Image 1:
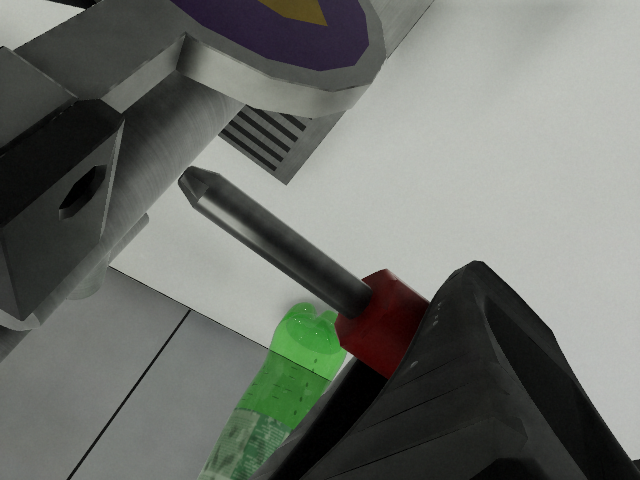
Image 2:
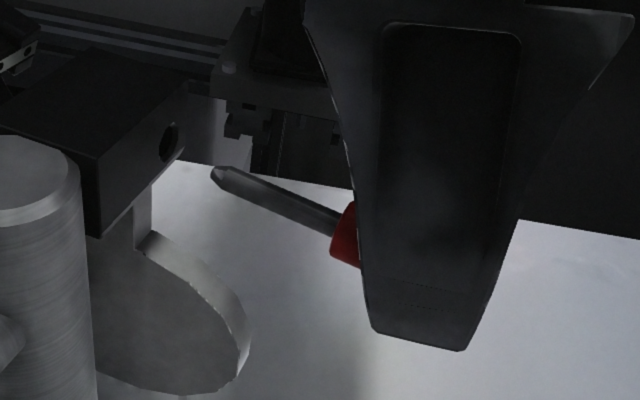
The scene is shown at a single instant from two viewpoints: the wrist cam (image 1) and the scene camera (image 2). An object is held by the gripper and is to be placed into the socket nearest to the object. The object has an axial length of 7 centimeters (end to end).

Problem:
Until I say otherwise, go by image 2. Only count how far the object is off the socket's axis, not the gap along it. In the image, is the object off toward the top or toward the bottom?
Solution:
Bottom

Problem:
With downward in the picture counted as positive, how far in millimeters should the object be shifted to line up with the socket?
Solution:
-3.2 mm

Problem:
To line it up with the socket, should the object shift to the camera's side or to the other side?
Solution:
the camera's side

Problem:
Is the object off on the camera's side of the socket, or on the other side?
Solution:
the other side

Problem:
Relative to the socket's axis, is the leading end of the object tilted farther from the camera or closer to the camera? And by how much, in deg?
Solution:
farther, 3°

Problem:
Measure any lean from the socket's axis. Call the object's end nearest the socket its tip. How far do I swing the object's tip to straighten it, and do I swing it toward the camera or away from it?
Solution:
3°, toward the camera

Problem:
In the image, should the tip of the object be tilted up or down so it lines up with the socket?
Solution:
down

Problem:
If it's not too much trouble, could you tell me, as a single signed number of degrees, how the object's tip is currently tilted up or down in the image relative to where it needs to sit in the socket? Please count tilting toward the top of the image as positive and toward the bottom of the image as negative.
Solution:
+4°

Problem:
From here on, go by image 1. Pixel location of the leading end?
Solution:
(183,173)

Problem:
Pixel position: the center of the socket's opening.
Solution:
(81,190)

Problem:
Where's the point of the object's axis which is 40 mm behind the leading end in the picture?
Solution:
(386,322)

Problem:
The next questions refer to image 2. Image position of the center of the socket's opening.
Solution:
(167,142)

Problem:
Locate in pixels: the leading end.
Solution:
(212,171)

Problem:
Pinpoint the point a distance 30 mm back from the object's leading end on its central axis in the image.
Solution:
(324,220)

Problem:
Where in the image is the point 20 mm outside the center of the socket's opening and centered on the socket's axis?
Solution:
(247,169)

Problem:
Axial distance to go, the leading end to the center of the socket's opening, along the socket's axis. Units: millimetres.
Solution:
9.5 mm

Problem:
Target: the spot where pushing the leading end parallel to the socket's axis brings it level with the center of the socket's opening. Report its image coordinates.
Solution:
(177,159)

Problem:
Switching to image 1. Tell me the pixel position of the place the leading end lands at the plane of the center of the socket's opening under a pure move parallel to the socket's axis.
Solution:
(125,132)

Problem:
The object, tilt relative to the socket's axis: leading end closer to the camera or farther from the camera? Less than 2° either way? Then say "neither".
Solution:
closer

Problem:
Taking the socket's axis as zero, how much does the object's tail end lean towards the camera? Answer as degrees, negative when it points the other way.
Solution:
-5
